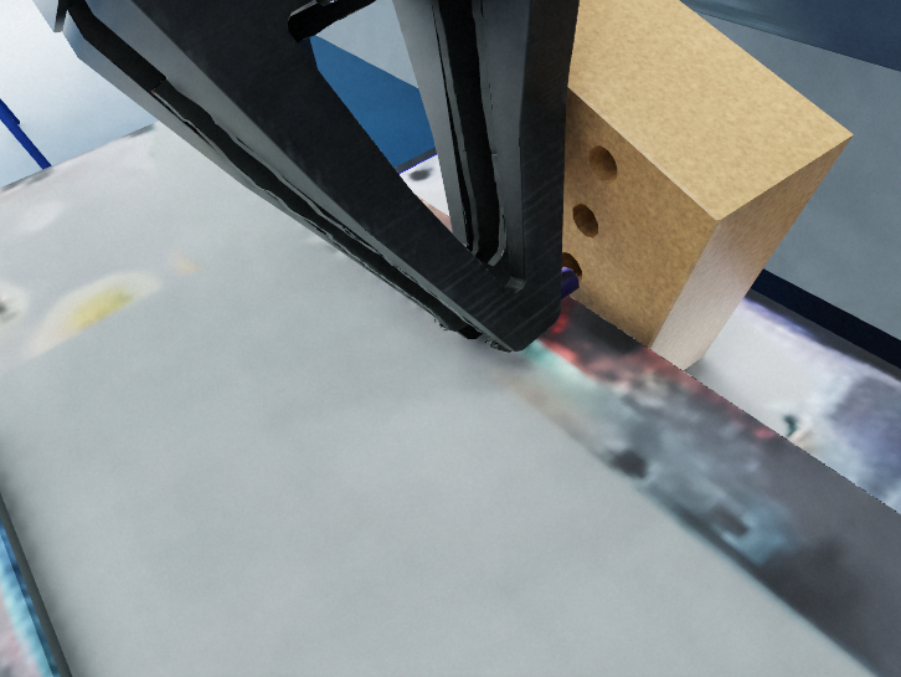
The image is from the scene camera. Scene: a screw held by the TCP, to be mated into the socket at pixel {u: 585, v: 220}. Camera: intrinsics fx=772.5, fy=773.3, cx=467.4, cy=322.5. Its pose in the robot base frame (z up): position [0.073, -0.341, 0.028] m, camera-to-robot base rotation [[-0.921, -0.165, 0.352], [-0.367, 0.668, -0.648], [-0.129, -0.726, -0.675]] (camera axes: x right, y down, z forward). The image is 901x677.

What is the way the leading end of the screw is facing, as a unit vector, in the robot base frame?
[-0.52, -0.85, 0.02]

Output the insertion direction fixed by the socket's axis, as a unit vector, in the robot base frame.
[-0.53, -0.85, 0.00]

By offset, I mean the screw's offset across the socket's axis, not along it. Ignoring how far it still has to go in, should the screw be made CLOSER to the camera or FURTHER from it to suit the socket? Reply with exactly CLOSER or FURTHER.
CLOSER

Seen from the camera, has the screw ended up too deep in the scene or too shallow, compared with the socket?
Too deep

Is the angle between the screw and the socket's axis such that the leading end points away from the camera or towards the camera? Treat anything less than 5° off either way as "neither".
neither

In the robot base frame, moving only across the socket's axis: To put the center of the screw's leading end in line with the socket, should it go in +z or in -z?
+z

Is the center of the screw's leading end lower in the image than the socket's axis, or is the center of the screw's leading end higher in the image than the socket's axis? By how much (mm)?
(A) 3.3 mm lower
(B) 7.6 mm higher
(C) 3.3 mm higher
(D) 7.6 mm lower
D

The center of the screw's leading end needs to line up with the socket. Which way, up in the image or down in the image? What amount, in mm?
7.6 mm up

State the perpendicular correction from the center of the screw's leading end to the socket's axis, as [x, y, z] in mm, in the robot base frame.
[3.0, -1.9, 7.4]
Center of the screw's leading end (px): (572,277)
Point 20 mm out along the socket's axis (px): (499,270)
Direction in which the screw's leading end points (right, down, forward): [0.79, -0.50, 0.35]
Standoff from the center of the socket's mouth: 6.8 mm
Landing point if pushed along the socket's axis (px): (599,260)
